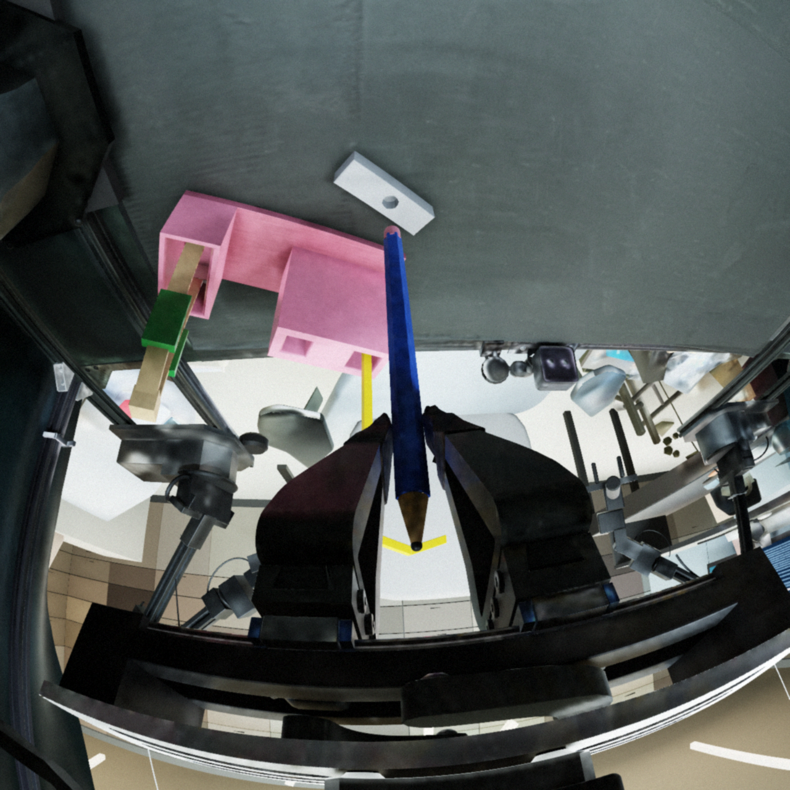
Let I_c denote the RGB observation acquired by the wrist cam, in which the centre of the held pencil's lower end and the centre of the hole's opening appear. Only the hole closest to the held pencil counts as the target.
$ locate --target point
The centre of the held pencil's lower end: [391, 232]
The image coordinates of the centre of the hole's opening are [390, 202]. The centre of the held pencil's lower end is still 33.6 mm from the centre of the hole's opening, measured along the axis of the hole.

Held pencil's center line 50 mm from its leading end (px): [395, 271]
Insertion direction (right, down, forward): [-0.05, -0.86, 0.52]
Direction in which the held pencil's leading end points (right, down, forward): [-0.04, -0.76, 0.65]
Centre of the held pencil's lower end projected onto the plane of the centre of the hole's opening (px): [390, 205]
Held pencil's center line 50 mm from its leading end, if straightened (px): [395, 283]
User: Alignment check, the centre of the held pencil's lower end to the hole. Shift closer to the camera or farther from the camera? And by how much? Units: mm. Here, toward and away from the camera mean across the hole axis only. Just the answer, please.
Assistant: Closer, 2.6 mm
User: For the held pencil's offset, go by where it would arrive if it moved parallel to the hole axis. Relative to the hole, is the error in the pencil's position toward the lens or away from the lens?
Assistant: Away from the lens
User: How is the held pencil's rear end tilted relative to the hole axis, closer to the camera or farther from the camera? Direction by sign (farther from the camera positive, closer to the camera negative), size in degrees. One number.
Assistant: -10
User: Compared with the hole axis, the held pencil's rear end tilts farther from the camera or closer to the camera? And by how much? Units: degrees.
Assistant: Closer, 10°
